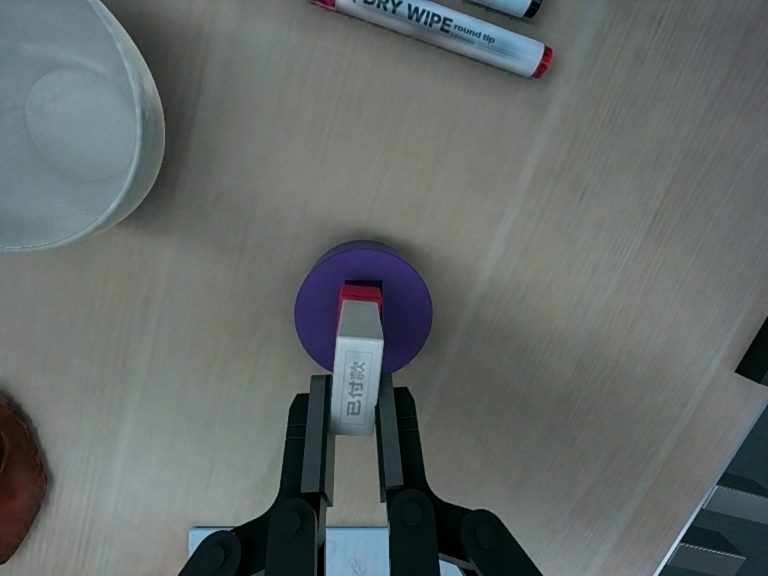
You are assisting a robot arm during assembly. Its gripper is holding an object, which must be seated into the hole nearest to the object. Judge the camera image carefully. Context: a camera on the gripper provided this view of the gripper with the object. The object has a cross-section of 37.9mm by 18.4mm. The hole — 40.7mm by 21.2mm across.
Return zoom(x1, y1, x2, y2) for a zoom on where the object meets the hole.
zoom(260, 250, 460, 450)
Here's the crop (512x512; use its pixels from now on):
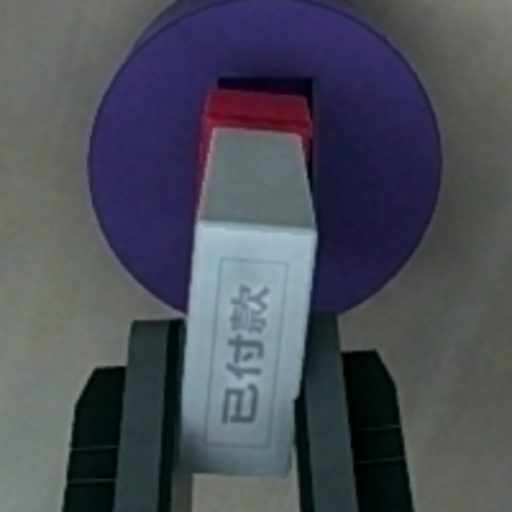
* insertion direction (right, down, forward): [-0.08, -0.25, 0.97]
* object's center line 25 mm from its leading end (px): (247, 233)
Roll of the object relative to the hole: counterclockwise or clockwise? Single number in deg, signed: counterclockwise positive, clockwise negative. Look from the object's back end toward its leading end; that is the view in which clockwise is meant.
-5.6
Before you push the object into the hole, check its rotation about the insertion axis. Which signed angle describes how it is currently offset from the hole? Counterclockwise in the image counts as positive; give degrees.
-5.6°
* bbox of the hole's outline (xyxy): [215, 77, 319, 263]
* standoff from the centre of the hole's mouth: 13.9 mm
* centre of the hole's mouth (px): (267, 172)
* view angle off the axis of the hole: 18.9°
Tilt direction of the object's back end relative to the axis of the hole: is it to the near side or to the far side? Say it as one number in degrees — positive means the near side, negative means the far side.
1.5
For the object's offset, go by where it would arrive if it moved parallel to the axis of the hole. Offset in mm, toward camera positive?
2.0 mm
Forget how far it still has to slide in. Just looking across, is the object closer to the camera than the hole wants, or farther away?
closer
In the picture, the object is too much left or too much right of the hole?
Too much left
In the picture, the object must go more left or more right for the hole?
More right
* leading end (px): (249, 186)
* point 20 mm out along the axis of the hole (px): (270, 206)
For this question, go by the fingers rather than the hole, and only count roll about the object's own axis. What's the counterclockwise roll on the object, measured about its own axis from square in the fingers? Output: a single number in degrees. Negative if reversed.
-8.4
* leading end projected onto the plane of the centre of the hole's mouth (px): (248, 164)
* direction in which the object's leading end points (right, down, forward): [-0.06, -0.22, 0.97]
